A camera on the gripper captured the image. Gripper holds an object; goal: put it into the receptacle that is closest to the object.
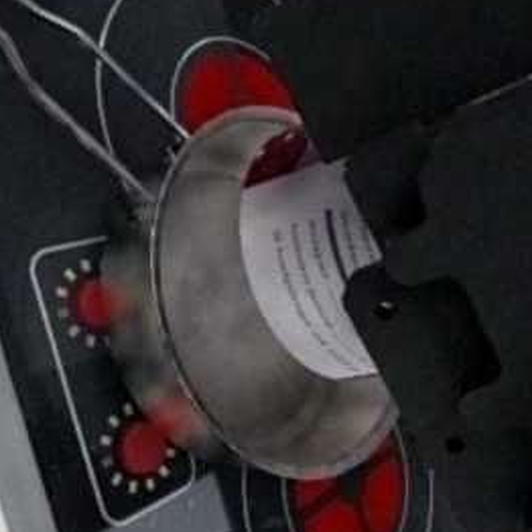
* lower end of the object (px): (333,251)
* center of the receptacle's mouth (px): (307,286)
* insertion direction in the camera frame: [-0.78, 0.20, 0.60]
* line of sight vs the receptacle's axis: 49°
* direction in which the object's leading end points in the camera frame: [-0.79, 0.19, 0.58]
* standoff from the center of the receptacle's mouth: 15.3 mm
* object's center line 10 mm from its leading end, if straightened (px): (364,242)
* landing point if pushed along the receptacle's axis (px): (288,263)

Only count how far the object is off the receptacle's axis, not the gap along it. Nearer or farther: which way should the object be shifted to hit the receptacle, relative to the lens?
Farther

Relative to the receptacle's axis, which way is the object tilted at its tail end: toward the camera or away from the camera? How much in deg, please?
away, 1°

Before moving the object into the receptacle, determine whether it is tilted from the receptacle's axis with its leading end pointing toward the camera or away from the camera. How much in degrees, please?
toward, 1°

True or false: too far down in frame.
False

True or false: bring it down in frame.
True
